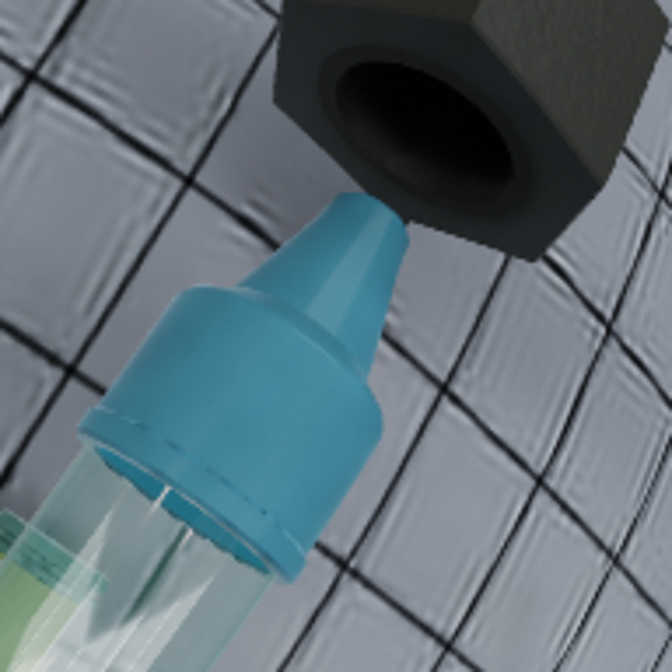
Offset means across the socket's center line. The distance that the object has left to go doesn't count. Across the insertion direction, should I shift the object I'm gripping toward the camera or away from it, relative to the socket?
I should shift it toward the camera.

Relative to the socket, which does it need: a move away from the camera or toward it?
toward

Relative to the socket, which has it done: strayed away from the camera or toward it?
away
